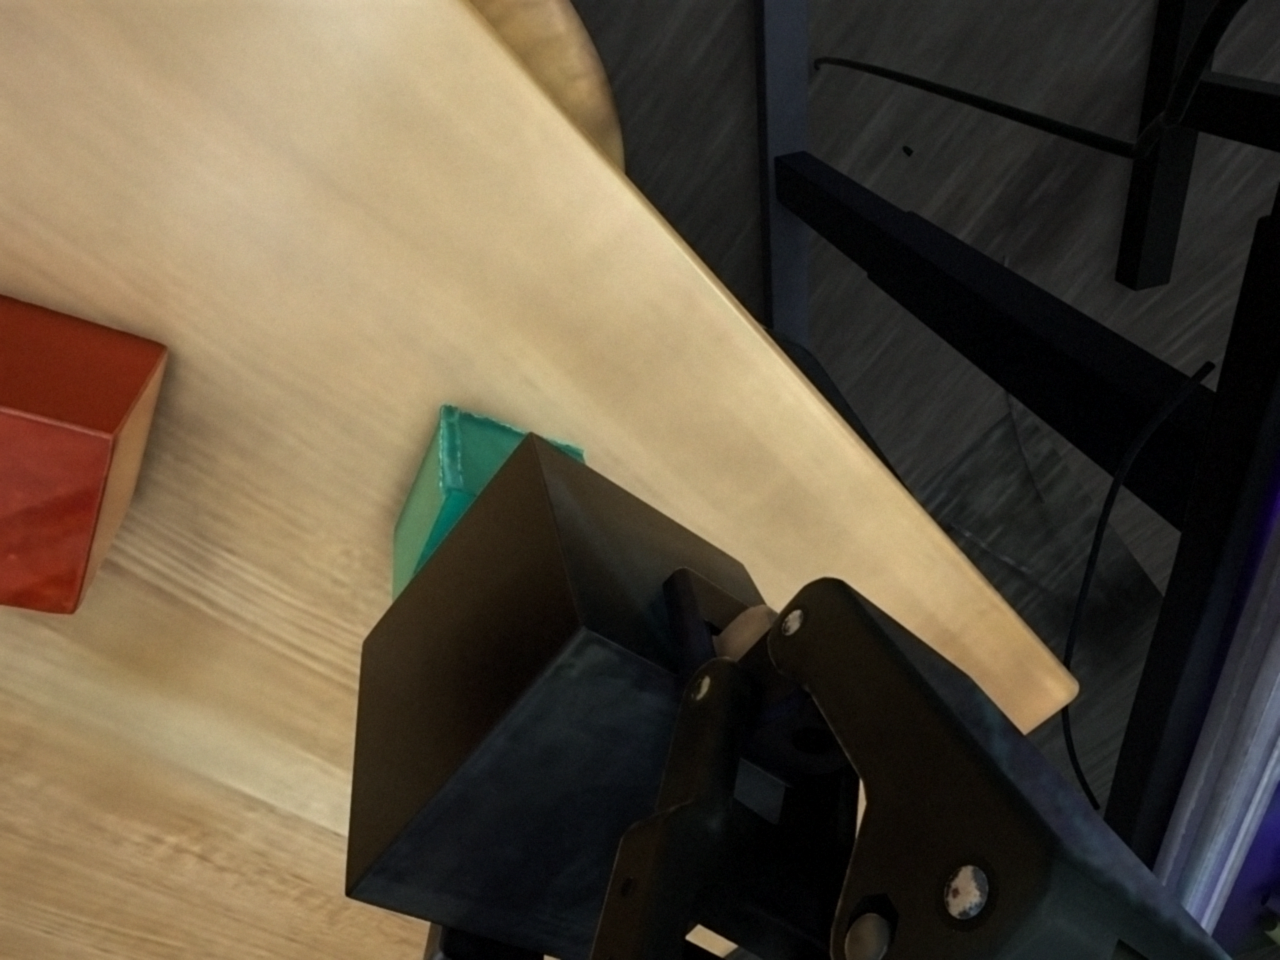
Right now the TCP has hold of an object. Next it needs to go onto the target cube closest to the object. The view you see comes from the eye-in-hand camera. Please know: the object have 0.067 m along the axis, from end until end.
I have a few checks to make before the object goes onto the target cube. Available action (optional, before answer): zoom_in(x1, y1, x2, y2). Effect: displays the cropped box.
zoom_in(150, 260, 850, 960)
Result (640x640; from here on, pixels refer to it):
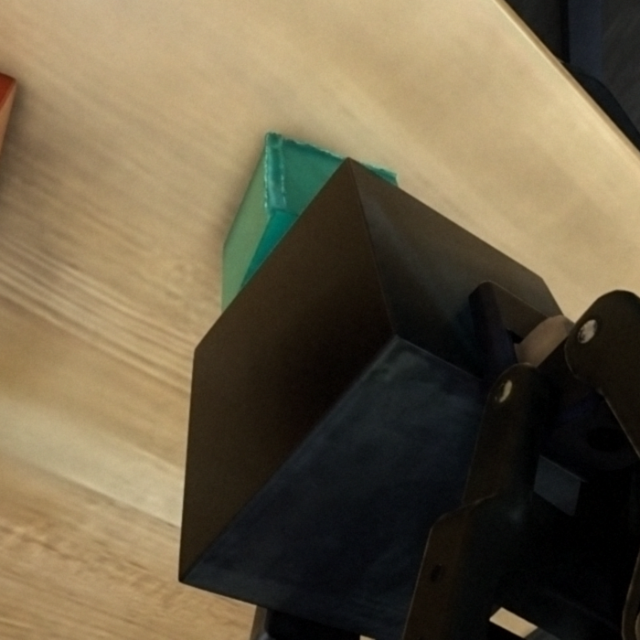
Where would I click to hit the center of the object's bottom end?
(374, 311)
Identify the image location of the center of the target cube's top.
(319, 291)
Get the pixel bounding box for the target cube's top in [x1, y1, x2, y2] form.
[214, 206, 423, 365]
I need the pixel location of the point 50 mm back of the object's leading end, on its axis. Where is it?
(407, 454)
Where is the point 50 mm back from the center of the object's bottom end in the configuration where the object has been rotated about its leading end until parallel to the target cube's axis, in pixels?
(408, 458)
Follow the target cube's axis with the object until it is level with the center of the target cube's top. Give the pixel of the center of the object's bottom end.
(363, 266)
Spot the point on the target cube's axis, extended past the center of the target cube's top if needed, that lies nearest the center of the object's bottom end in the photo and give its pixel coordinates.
(326, 338)
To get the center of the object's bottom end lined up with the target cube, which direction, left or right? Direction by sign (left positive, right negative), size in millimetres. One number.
13.5
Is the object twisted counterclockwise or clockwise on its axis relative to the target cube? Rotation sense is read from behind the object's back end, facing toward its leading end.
Clockwise
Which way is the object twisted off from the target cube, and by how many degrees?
Clockwise, 14°
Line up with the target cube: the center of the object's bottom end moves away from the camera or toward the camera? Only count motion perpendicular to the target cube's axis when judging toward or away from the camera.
Away
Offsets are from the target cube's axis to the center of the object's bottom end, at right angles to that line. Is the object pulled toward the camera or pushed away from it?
pulled
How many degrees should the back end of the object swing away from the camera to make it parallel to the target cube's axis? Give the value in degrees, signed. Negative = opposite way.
1
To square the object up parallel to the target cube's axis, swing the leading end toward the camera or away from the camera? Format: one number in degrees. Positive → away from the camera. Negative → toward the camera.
-1
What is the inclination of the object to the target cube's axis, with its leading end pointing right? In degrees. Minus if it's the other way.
0
